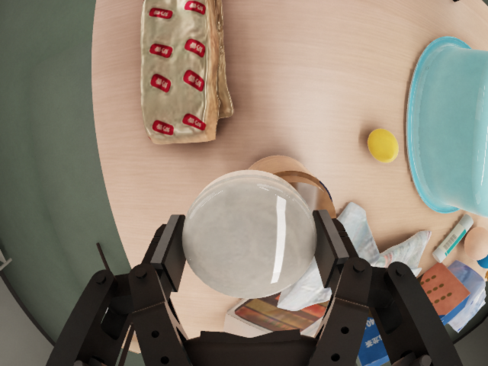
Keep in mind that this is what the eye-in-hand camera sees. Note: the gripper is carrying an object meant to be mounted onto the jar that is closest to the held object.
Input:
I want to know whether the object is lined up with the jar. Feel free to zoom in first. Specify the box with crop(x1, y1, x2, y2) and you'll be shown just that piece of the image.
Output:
crop(140, 86, 420, 366)
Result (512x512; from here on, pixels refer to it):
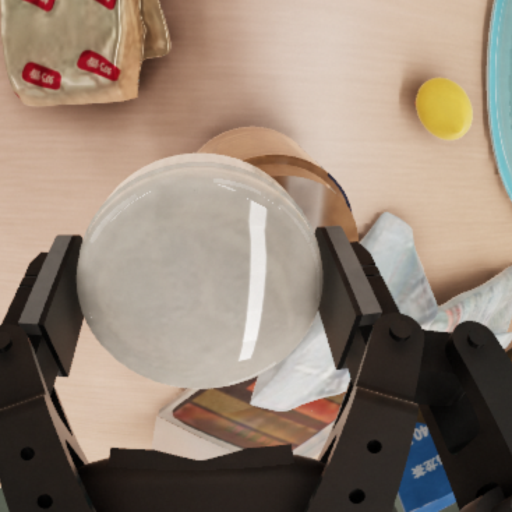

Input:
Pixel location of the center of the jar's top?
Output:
[276, 260]

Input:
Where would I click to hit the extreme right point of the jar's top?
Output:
[359, 237]

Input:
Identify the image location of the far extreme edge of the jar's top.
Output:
[287, 325]

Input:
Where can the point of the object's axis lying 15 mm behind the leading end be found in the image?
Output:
[199, 285]

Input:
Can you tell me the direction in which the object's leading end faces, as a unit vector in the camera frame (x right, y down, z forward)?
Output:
[0.02, -0.22, 0.98]

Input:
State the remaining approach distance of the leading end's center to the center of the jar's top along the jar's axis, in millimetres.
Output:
9 mm

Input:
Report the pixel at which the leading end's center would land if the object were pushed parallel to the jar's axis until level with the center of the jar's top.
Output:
[198, 248]

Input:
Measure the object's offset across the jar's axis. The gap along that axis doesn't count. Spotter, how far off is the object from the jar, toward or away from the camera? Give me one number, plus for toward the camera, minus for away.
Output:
+12 mm

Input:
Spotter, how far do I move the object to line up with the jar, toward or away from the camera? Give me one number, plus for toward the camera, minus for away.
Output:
-12 mm

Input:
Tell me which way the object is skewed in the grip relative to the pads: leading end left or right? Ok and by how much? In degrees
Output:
0°

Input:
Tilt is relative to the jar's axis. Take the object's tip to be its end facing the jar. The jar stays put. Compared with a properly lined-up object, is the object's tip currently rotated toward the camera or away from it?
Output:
The tip is rotated 6° away from the camera.

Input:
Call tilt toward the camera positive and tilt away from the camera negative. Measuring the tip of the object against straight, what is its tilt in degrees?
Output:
-6°
